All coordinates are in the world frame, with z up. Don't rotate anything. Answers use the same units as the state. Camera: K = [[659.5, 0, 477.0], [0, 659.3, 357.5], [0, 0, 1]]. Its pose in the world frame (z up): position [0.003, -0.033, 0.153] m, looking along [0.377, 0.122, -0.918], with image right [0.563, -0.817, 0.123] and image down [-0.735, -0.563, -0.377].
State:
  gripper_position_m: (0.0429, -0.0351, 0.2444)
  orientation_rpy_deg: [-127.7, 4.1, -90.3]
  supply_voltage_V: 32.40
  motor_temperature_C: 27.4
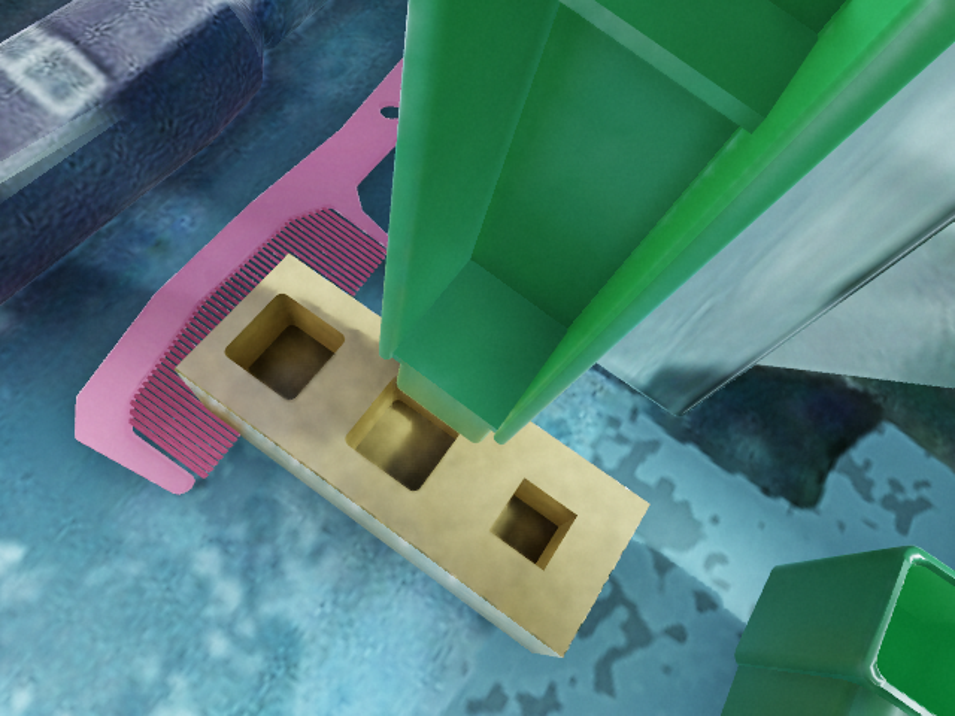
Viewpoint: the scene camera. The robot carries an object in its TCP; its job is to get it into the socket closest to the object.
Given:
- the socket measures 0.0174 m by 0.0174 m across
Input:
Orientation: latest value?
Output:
[-127.7, 4.1, -90.3]

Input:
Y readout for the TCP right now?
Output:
-0.0351
